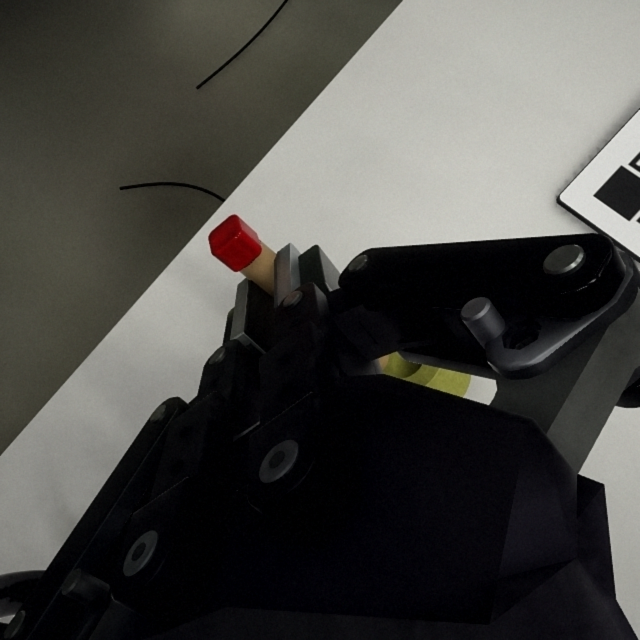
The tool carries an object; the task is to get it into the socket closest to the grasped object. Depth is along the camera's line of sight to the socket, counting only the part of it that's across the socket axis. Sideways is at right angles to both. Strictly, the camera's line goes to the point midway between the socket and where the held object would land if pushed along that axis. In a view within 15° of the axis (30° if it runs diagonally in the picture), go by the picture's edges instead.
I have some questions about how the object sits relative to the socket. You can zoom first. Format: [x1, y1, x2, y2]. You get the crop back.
[310, 310, 450, 450]
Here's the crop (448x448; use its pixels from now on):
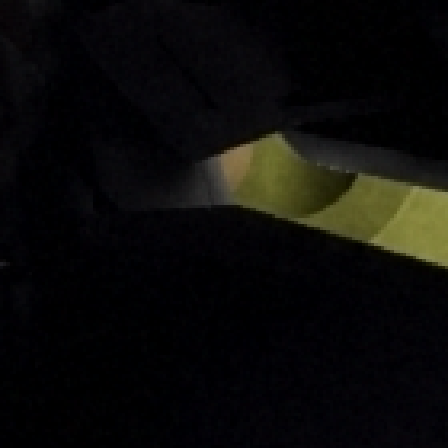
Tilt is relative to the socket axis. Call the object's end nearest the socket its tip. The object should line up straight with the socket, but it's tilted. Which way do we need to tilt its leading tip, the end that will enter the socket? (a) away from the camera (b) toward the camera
b
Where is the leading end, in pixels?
(204, 160)
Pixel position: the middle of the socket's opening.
(313, 160)
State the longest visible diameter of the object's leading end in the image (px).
108 px
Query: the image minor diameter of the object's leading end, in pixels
83 px
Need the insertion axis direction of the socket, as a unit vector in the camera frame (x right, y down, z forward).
[0.66, 0.54, 0.52]
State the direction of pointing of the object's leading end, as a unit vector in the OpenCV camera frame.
[0.56, 0.47, 0.68]
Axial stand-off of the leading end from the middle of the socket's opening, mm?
14 mm
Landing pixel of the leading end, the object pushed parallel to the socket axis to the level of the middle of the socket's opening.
(270, 215)
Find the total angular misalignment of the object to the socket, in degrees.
11.4°
